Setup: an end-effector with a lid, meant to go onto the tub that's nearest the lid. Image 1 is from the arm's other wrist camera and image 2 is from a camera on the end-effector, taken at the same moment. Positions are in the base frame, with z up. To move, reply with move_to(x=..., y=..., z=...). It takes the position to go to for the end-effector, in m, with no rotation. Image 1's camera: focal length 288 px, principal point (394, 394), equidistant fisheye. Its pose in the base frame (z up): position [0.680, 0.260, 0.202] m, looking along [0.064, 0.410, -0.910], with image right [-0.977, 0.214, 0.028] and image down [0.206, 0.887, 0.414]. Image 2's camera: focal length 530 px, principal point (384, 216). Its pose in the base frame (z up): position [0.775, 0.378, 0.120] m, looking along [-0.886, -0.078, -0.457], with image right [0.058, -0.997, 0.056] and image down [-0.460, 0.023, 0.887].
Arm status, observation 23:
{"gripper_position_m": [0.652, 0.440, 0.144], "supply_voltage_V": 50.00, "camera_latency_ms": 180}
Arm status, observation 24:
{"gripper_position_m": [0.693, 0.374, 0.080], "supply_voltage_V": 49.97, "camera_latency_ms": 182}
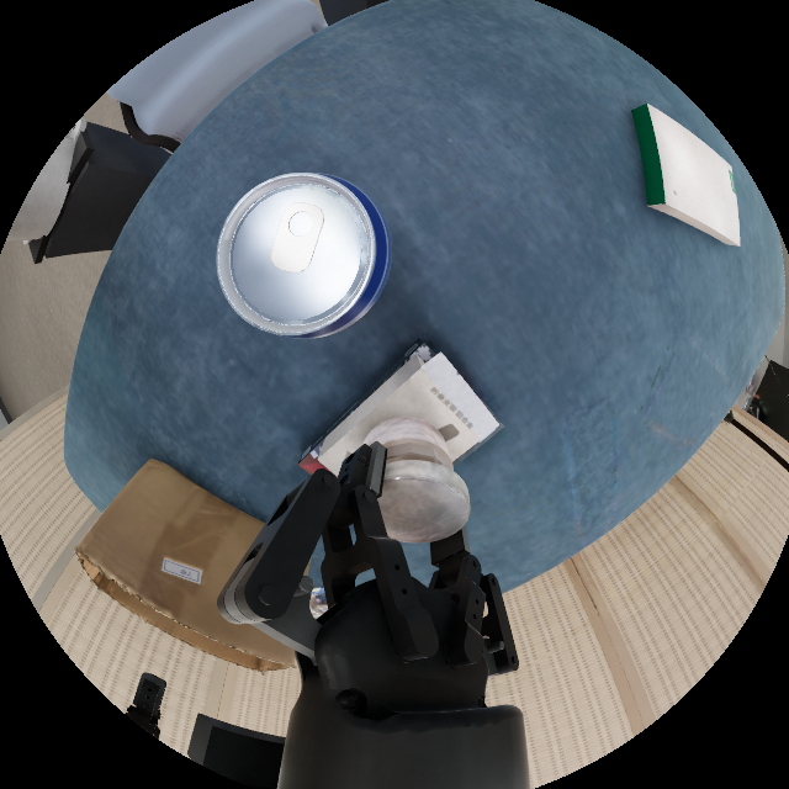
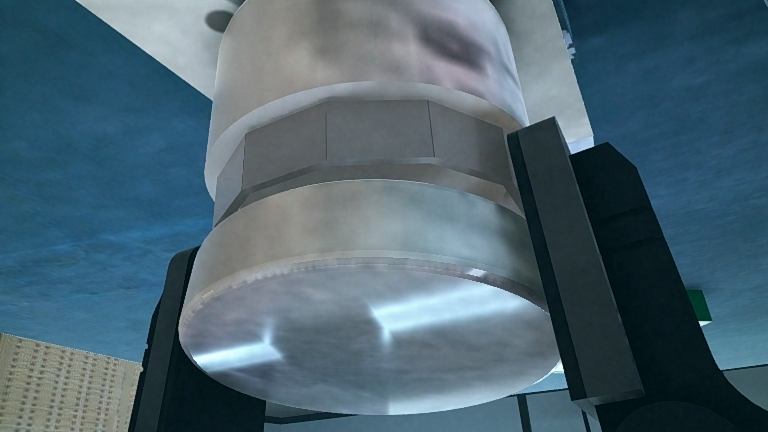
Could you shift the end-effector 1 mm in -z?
move_to(x=0.693, y=0.374, z=0.079)
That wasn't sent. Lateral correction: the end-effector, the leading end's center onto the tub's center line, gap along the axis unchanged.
move_to(x=0.696, y=0.374, z=0.080)
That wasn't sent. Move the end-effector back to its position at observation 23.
move_to(x=0.652, y=0.440, z=0.144)
